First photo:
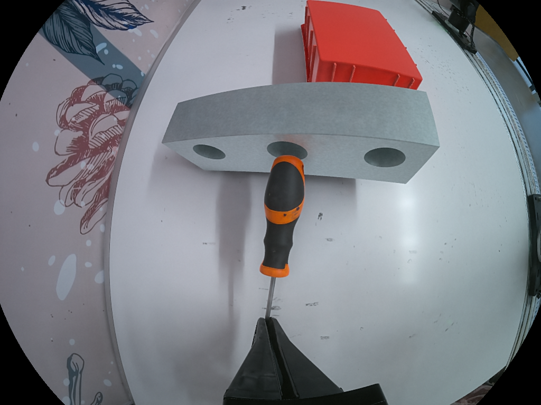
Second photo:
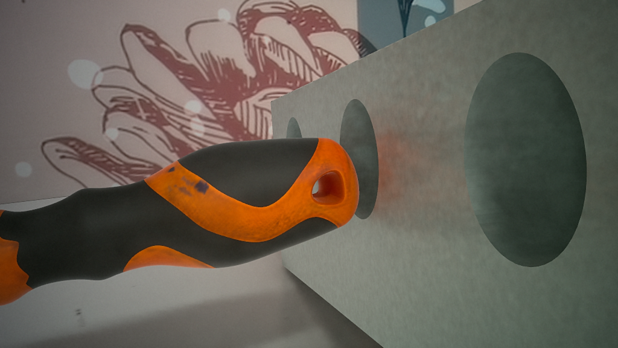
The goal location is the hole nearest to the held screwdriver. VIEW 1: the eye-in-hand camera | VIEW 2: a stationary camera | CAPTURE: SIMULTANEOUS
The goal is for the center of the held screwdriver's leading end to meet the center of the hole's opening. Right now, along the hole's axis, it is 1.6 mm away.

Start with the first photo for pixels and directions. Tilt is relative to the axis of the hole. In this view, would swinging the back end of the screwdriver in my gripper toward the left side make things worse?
No
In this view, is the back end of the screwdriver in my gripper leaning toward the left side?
No
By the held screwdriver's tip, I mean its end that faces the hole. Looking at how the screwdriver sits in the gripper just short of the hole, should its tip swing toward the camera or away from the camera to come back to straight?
Its tip should swing 8° away from the camera.
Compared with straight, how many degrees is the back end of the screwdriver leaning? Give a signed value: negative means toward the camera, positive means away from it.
+8°
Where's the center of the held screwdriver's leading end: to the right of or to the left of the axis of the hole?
right
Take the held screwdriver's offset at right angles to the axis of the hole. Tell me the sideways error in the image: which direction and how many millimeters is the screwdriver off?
Right, 2 mm
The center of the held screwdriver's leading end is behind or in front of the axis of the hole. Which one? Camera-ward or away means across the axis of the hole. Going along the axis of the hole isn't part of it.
behind
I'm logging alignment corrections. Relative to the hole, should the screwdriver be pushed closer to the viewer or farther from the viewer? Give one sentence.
It should be pushed closer to the viewer.
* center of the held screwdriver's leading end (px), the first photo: [289, 156]
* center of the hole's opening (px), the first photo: [287, 151]
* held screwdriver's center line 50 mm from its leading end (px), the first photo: [279, 229]
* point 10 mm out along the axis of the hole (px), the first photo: [284, 165]
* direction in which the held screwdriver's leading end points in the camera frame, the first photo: [0.14, -0.99, 0.05]
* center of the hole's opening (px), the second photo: [357, 159]
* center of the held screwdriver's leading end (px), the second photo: [353, 177]
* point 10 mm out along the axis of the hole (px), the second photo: [316, 162]
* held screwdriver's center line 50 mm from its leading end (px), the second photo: [134, 227]
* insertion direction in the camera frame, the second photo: [0.97, -0.08, 0.24]
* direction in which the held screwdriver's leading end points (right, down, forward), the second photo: [0.95, -0.21, 0.22]
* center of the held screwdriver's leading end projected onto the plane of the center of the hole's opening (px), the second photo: [359, 176]
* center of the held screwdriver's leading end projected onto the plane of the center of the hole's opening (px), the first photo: [289, 154]
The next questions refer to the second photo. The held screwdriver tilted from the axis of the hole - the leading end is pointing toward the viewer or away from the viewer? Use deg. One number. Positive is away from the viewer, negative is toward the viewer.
-1
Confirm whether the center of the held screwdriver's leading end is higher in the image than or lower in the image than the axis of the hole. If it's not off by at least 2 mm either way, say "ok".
lower
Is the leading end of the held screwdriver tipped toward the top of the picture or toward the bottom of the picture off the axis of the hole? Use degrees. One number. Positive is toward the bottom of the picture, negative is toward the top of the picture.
-8
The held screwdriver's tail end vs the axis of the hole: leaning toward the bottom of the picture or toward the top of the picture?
down
